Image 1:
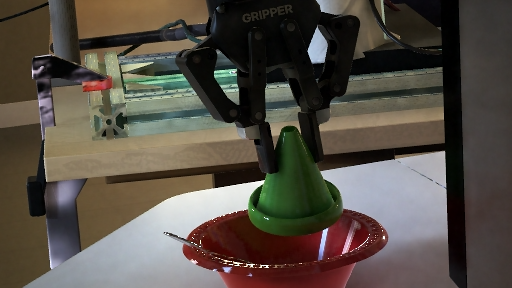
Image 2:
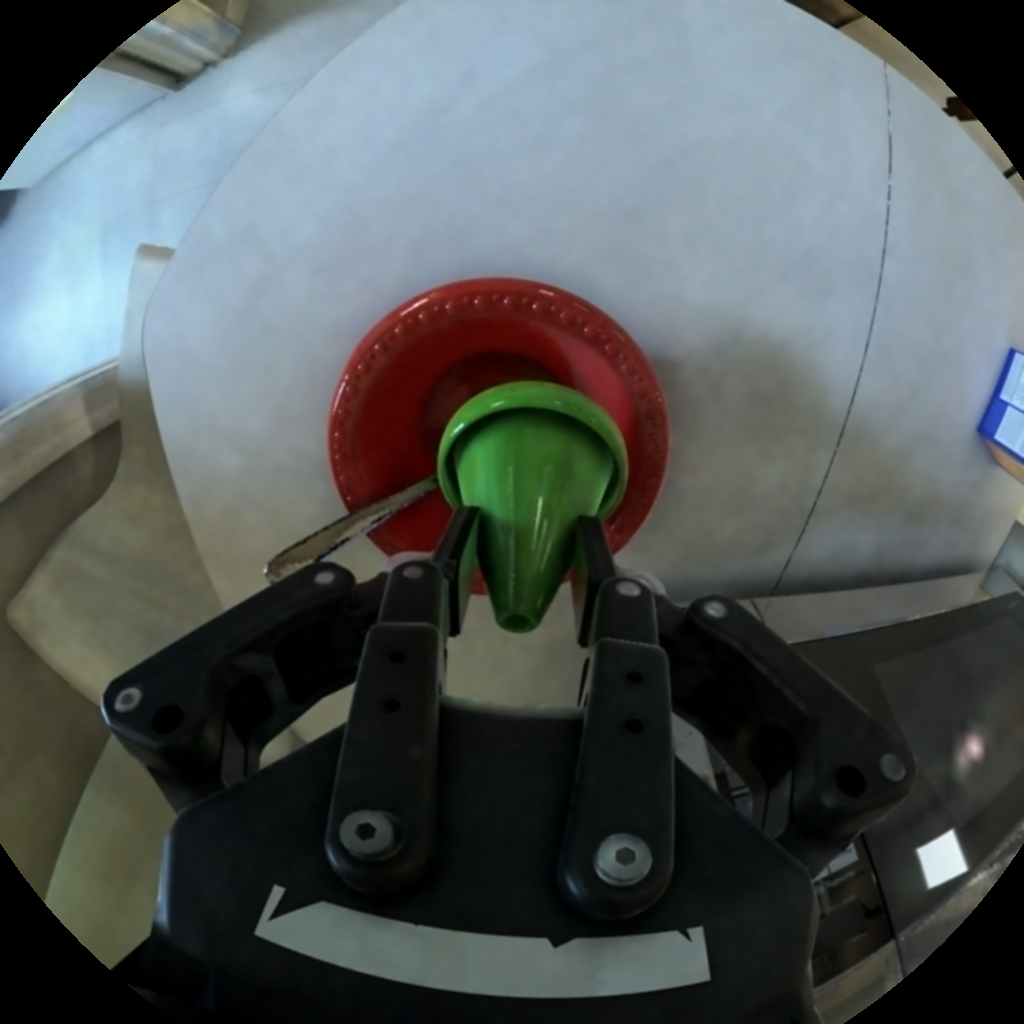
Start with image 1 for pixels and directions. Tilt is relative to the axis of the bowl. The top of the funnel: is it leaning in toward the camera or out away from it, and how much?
In toward the camera, 13.5 degrees

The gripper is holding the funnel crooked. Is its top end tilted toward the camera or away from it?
toward

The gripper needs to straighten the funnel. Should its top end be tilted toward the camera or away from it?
away

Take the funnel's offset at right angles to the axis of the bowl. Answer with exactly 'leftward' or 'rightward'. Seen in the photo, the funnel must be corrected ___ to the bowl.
leftward

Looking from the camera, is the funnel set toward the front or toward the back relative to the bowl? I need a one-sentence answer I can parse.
It is set toward the back.

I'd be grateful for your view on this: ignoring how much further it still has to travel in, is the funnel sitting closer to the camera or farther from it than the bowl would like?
farther

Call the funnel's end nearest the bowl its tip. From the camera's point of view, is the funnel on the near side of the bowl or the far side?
The far side.
